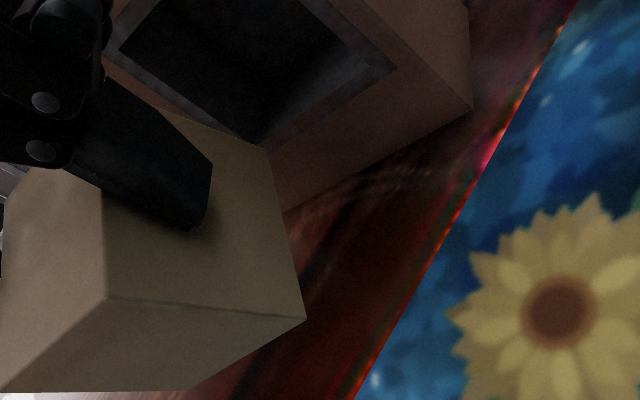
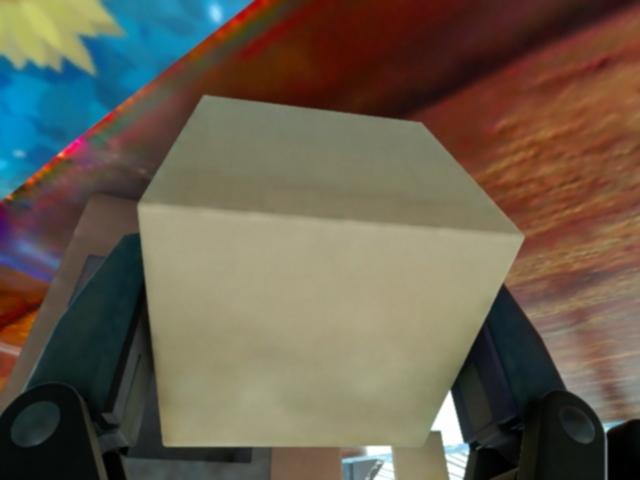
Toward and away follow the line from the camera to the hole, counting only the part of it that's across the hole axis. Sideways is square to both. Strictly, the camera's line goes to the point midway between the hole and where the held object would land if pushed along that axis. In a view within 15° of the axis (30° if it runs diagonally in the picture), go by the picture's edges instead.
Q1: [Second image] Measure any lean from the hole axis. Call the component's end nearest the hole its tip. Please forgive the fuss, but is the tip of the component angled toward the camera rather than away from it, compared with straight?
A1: Yes

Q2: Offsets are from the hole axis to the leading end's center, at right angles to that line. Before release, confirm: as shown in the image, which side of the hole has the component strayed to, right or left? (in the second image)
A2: Right

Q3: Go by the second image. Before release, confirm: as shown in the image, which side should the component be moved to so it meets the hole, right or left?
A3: Left

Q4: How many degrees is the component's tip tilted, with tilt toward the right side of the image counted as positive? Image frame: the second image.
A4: 15°

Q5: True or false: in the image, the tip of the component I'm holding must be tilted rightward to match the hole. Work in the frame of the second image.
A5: False
